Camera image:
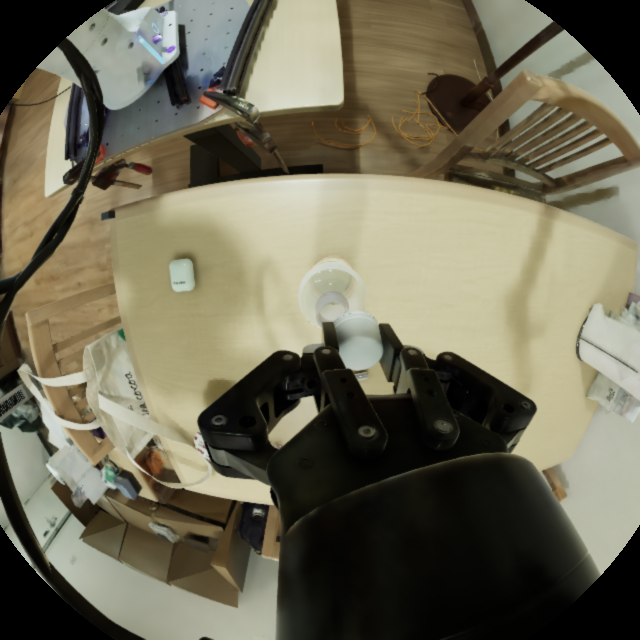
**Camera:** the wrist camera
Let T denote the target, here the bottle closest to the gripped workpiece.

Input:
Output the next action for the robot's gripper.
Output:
Tilt the gripped workpiece's rear end 21° towards the camera, pivoting on its leading end. Move the gripped workpiece 0.0137 m left and 0.0036 m towards the camera. Then guide it straight on.
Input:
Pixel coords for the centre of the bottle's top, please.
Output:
[332, 316]
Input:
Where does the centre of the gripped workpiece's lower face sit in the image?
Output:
[354, 328]
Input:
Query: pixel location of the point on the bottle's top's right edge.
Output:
[349, 314]
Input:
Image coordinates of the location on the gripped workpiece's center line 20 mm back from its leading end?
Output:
[358, 350]
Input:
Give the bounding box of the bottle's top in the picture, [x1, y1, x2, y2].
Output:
[316, 300, 349, 331]
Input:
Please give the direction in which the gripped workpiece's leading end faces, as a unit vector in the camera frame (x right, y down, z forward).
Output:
[-0.02, -0.62, 0.78]
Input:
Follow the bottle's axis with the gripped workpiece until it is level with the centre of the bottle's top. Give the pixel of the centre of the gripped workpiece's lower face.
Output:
[351, 318]
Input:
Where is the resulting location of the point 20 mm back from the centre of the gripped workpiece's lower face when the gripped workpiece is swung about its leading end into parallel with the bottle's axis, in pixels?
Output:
[357, 340]
